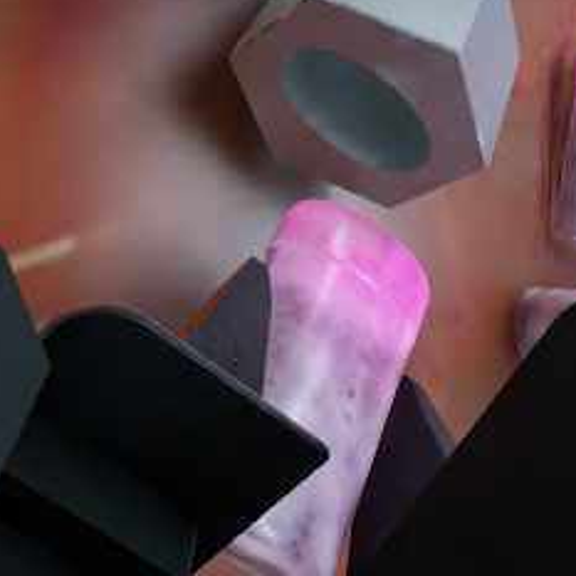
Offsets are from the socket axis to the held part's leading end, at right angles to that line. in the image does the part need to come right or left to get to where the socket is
left
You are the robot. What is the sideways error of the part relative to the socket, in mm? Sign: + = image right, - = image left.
+13 mm
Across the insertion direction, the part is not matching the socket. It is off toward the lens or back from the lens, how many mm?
Back from the lens, 16 mm.
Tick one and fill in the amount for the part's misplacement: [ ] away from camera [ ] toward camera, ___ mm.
Away from camera, 16 mm
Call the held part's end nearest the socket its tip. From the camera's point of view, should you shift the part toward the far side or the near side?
The near side
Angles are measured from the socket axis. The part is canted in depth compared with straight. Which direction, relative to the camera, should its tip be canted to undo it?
Away from the camera
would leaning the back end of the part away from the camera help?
no
